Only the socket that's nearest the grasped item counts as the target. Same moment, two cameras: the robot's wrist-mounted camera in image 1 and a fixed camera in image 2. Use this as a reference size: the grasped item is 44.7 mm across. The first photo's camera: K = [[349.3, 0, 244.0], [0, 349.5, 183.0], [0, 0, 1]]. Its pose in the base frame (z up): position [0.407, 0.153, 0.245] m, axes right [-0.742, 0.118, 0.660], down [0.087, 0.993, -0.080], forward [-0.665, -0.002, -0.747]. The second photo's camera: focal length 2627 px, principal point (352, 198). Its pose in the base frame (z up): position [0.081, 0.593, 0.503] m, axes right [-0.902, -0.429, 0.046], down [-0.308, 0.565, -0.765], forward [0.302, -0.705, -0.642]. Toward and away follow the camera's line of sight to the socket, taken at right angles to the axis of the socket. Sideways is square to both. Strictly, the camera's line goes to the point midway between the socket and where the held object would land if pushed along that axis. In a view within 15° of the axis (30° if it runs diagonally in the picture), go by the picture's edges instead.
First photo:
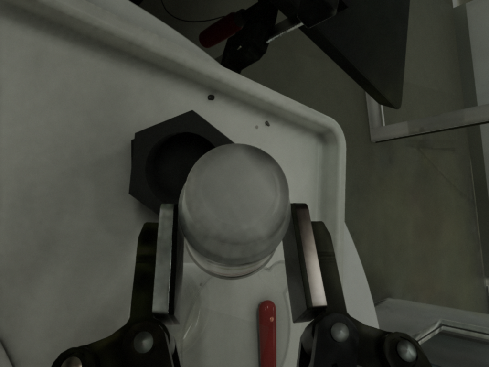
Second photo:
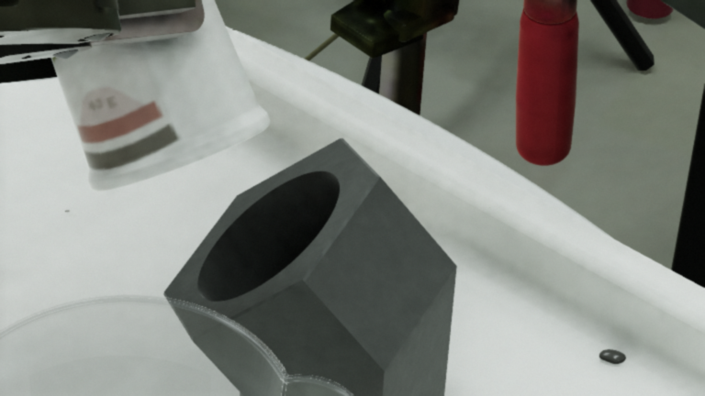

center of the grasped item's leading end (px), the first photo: (231, 231)
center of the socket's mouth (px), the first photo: (184, 171)
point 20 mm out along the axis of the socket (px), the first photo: (179, 175)
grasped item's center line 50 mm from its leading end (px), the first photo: (235, 205)
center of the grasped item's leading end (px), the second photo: (182, 158)
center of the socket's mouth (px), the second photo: (268, 235)
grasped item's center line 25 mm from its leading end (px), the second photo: (143, 58)
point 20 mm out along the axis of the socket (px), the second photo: (218, 180)
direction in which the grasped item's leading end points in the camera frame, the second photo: [0.35, 0.93, 0.12]
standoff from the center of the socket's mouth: 44 mm
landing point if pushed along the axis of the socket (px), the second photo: (297, 286)
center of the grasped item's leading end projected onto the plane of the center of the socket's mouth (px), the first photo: (231, 211)

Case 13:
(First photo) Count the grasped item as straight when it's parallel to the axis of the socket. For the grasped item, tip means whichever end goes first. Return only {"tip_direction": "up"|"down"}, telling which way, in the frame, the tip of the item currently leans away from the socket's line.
{"tip_direction": "down"}

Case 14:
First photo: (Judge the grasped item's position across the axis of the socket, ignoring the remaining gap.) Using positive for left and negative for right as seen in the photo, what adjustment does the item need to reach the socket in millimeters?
+27 mm

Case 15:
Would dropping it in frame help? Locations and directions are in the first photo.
No

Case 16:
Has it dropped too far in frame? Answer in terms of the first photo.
Yes

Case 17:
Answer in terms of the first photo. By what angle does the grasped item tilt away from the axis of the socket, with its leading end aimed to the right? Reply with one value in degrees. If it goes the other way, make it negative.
-1

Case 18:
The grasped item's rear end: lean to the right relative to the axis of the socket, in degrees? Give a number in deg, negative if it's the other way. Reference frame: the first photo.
1
